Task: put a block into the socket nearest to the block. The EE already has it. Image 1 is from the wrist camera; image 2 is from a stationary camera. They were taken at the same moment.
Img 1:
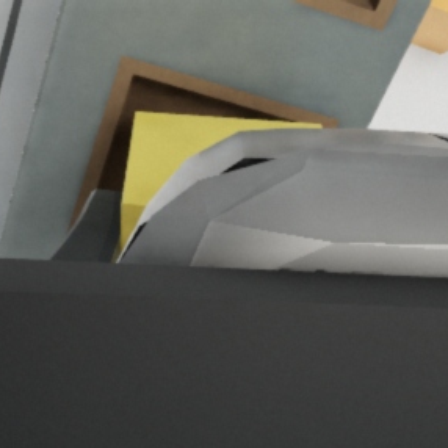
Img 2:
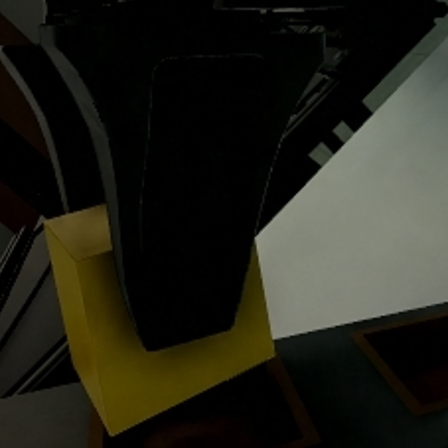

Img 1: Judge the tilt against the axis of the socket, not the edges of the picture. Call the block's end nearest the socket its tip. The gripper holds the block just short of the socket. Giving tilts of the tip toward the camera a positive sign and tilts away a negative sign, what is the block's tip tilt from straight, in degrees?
-7°
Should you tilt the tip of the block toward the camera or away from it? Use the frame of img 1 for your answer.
toward
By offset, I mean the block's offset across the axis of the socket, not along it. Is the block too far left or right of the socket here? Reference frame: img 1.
right
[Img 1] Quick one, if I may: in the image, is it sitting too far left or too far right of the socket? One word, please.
right
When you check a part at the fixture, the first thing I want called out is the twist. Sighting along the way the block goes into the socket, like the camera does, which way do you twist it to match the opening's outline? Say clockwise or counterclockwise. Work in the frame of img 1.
clockwise
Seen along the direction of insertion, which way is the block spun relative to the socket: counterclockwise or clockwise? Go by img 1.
It's spun counterclockwise.
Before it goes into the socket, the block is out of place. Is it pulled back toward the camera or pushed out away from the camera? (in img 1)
Pulled back
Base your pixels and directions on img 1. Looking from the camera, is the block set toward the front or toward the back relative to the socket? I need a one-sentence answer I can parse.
It is set toward the front.
